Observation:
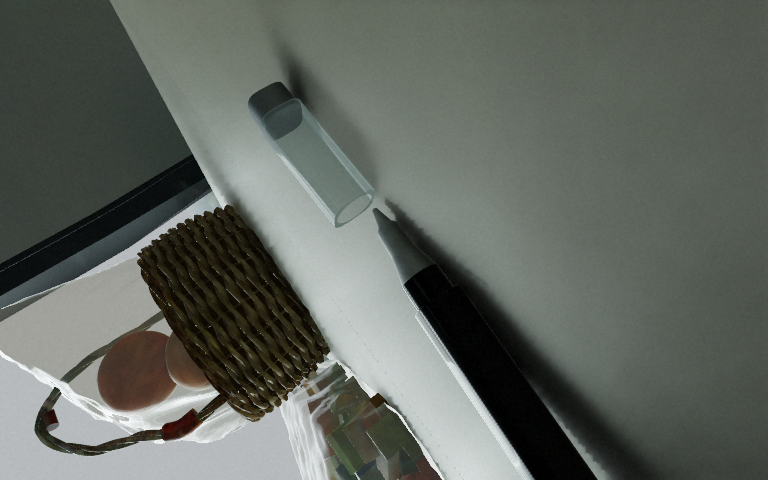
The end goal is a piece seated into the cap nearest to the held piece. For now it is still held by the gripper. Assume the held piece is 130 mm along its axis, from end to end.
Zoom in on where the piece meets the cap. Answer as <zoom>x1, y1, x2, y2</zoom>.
<zoom>290, 100, 490, 300</zoom>
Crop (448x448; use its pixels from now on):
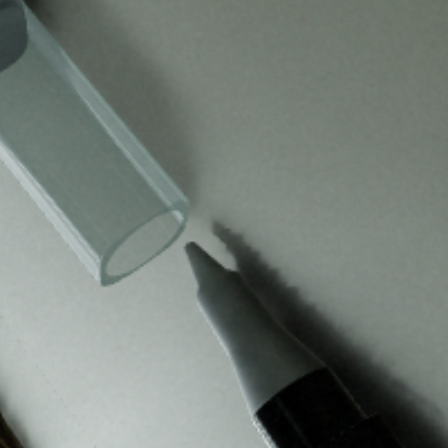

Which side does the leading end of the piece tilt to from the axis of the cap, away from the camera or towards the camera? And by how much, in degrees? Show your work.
Leading end at [187, 242]
20 mm back along its center line: [306, 416]
If it were straight, that would be at [322, 406]
The difference has a component of 0.8 px towards the camera
At about 1.09 px/mm, that's 0.8 / 1.09 = 0.7 mm
Its tail end leans asin(0.7 / 20) = 2° that way, so its leading end points away from the camera
Answer: away, 2 degrees

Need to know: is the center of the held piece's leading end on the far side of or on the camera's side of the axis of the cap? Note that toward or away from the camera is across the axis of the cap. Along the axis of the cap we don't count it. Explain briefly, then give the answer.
Leading end at [187, 242], cap at [144, 244]
Gap along the axis ≈ 1.9 mm
Pushed straight in, it lands at [175, 228]
Its miss has a component of 6.9 px away from the camera
Scale that way ≈ 3.39 px/mm
Offset = 6.9 / 3.39 = 2.0 mm
Answer: far side

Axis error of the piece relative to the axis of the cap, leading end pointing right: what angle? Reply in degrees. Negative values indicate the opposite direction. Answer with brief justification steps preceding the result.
Leading end at [187, 242]
20 mm back along its center line: [306, 416]
If it were straight, that would be at [322, 406]
The difference has a component of 18.9 px left
At about 11.14 px/mm, that's 18.9 / 11.14 = 1.7 mm
Its tail end leans asin(1.7 / 20) = 5° that way, so its leading end points right
Answer: 5

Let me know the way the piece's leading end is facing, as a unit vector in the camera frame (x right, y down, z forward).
[-0.54, -0.80, 0.27]

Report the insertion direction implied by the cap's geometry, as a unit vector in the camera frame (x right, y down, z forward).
[-0.61, -0.75, 0.23]

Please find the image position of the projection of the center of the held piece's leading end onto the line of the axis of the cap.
[156, 258]

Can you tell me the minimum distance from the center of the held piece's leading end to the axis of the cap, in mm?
3.8 mm
